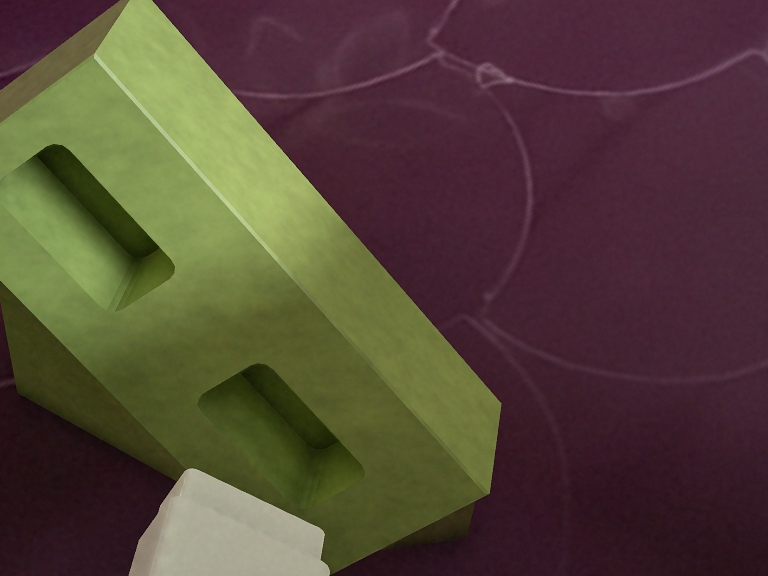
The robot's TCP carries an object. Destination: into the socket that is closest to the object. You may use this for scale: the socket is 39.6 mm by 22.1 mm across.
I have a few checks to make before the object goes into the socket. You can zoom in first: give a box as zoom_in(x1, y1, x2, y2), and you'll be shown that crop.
zoom_in(100, 146, 530, 576)
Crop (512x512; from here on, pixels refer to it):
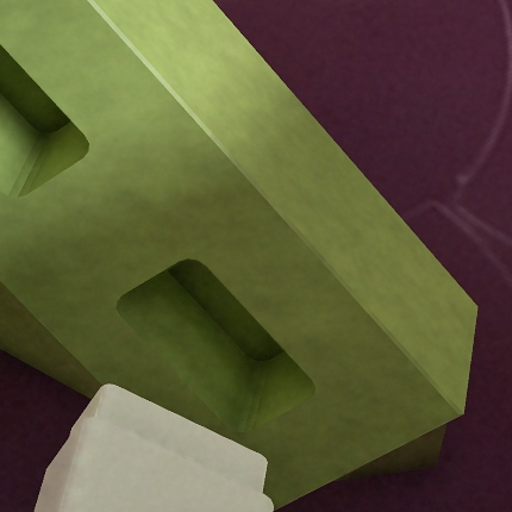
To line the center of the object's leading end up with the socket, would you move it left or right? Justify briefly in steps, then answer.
Leading end at [169, 447], socket at [216, 348]
Gap along the axis ≈ 32.2 mm
Pushed straight in, it lands at [203, 339]
Its miss has a component of 15.2 px left
Scale that way ≈ 5.15 px/mm
Offset = 15.2 / 5.15 = 3.0 mm
Final answer: right
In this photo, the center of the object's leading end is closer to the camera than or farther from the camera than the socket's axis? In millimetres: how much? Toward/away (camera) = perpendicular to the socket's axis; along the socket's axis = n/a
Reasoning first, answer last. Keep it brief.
Leading end at [169, 447], socket at [216, 348]
Gap along the axis ≈ 32.2 mm
Pushed straight in, it lands at [203, 339]
Its miss has a component of 4.9 px closer to the camera
Scale that way ≈ 3.99 px/mm
Offset = 4.9 / 3.99 = 1.2 mm
Final answer: 1.2 mm closer
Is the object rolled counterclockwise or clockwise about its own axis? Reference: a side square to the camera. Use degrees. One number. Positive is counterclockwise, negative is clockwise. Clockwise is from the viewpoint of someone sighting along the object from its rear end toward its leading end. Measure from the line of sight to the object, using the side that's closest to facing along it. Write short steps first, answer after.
Across its leading end, its midline runs from [86, 407] to [250, 485]
Square to the camera, that would run from [77, 427] to [260, 467]
So it's rolled about 18° clockwise
Final answer: -18
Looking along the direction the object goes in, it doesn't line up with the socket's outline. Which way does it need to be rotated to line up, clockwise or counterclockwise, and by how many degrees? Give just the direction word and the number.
clockwise 21
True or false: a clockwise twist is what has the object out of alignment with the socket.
False
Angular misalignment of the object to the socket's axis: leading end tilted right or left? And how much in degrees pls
3° left
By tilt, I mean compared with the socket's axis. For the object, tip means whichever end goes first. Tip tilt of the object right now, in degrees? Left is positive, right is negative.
+3°
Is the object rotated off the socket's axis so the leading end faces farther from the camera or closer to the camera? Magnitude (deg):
3° closer
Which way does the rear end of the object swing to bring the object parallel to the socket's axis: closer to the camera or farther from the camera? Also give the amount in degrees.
3° closer
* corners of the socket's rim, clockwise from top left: [108, 303], [193, 252], [323, 392], [237, 438]
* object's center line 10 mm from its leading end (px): [160, 487]
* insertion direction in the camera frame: [0.14, -0.54, 0.83]
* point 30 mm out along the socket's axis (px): [185, 449]
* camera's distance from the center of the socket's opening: 39.2 cm
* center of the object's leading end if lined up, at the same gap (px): [183, 456]
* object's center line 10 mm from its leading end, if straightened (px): [157, 484]
